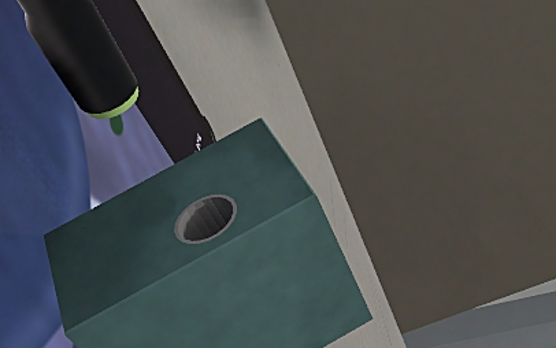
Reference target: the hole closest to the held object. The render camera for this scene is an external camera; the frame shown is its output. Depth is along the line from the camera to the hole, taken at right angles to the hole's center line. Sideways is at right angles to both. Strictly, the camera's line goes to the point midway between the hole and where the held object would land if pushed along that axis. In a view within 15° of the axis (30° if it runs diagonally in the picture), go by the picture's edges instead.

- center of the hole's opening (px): (205, 218)
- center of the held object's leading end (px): (112, 99)
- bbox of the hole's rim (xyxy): [178, 197, 233, 240]
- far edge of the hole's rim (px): (195, 203)
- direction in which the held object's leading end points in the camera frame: [0.19, 0.54, 0.82]
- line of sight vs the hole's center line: 54 degrees
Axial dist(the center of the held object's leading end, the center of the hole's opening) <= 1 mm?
no
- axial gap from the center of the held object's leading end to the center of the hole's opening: 34.6 mm
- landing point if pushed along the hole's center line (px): (214, 252)
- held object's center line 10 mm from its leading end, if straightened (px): (72, 40)
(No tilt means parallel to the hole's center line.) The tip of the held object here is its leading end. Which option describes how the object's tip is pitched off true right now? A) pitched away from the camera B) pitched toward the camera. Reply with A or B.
A
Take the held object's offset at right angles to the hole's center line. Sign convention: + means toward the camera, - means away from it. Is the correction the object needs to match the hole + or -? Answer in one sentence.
The correction is -.
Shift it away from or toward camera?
Away
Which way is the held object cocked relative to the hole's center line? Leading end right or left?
left
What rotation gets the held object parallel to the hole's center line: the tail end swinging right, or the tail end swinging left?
left
